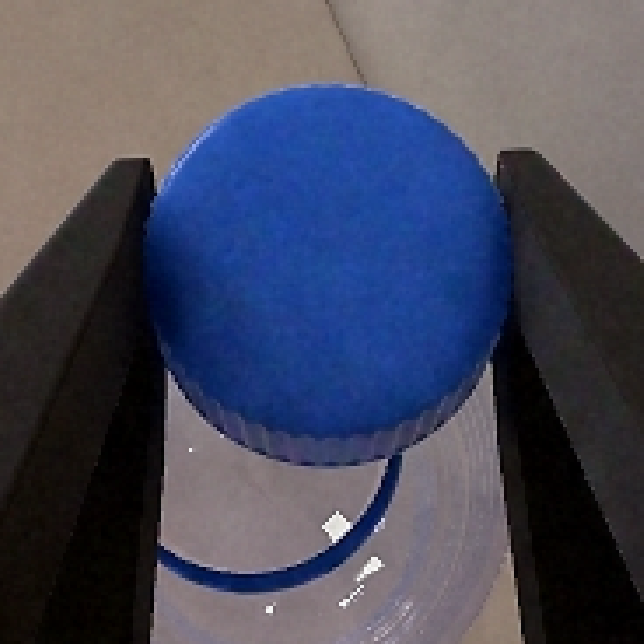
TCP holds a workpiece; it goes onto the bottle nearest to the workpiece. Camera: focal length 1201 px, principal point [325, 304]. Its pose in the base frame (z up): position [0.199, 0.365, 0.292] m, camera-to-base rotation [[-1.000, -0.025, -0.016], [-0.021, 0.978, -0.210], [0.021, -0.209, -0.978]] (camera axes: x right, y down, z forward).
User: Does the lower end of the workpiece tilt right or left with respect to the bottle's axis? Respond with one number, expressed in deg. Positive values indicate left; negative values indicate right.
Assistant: -0.6
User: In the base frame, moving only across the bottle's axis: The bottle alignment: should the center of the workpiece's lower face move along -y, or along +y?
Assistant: +y
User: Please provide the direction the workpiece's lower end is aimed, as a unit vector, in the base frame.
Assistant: [-0.01, 0.06, -1.00]
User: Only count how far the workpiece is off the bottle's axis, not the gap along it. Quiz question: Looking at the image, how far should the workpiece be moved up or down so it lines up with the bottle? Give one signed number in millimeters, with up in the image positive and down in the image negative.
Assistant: -10 mm
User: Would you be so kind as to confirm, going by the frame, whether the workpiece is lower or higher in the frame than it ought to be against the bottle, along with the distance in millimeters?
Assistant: Higher, 10 mm
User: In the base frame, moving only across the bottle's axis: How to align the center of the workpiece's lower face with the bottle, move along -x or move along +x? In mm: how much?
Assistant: +x, 7 mm
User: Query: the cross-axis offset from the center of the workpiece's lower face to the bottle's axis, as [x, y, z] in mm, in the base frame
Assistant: [6.6, 10.6, 0.0]
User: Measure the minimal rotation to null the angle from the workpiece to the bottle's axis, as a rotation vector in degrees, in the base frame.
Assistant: [-3, -1, 0]
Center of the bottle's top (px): [248, 425]
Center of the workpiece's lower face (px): [327, 296]
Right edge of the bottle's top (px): [393, 425]
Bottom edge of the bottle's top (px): [246, 574]
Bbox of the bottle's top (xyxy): [104, 285, 393, 572]
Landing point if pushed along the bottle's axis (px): [325, 310]
